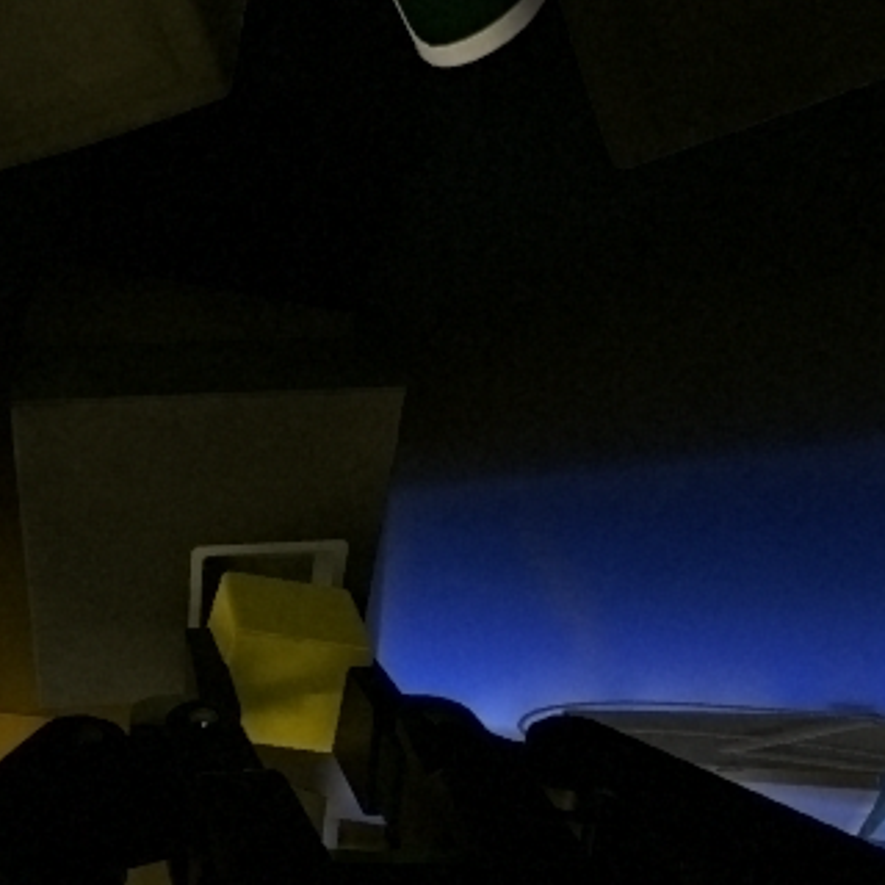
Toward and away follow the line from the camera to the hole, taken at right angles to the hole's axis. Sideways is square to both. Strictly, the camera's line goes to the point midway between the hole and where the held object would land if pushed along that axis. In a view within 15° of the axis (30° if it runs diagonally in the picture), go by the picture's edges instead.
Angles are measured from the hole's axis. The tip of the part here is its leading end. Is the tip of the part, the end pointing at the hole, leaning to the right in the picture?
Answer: Yes
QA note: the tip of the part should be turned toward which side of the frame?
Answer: Left
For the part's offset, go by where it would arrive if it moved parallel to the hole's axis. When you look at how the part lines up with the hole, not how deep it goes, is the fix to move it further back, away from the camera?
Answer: No
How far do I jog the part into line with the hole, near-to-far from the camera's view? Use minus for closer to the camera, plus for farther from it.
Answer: -3 mm
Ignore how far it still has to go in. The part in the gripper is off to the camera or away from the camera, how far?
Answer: Away from the camera, 3 mm.
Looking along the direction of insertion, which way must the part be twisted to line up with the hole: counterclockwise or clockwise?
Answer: counterclockwise
